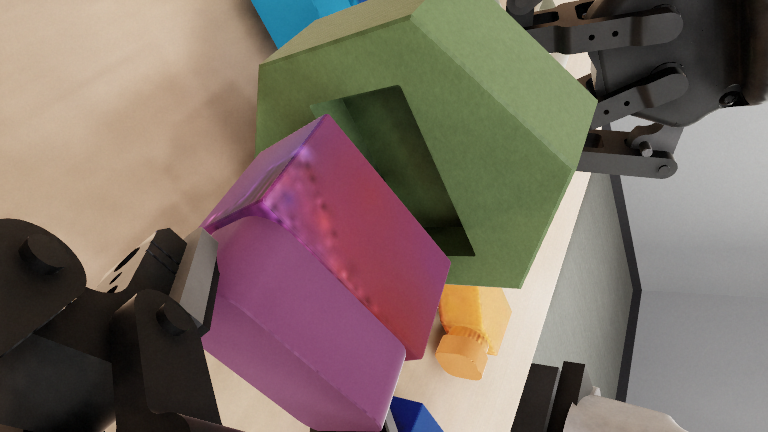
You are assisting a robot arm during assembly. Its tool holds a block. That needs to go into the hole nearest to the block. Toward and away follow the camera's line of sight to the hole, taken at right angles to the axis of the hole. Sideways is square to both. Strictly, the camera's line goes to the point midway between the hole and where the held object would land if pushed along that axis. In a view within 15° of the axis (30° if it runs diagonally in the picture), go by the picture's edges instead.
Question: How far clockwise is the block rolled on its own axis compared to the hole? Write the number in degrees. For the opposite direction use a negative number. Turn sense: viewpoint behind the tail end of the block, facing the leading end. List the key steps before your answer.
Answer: Across its leading end, its midline runs from (291, 132) to (414, 270)
Matched to the hole, that would run from (307, 125) to (399, 273)
So it's rolled about 12° counterclockwise
So: -12
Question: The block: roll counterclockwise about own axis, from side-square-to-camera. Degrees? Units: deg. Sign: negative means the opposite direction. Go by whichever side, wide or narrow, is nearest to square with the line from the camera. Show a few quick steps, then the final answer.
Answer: Across its leading end, its midline runs from (291, 132) to (414, 270)
Square to the camera, that would run from (269, 161) to (445, 252)
So it's rolled about 30° clockwise
So: -30
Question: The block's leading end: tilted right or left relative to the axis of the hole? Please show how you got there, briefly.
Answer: Leading end at (358, 207)
50 mm back along its center line: (287, 344)
If it were straight, that would be at (265, 337)
The difference has a component of 22.3 px right
At about 4.05 px/mm, that's 22.3 / 4.05 = 5.5 mm
Its tail end leans asin(5.5 / 50) = 6° that way, so its leading end points left
So: left
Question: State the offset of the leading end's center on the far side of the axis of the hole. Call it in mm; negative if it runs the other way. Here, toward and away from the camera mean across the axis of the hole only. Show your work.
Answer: Leading end at (358, 207), hole at (396, 184)
Gap along the axis ≈ 12.8 mm
Pushed straight in, it lands at (376, 182)
Its miss has a component of 9.6 px away from the camera
Scale that way ≈ 2.02 px/mm
Offset = 9.6 / 2.02 = 4.8 mm
So: 4.8
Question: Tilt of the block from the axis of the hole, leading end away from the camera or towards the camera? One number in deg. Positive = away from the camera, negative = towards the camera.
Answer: 5
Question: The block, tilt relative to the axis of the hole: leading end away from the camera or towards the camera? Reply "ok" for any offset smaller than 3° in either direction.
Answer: away
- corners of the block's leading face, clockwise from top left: (259, 151), (328, 110), (453, 260), (380, 279)
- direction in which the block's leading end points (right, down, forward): [0.31, -0.68, 0.67]
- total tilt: 8°
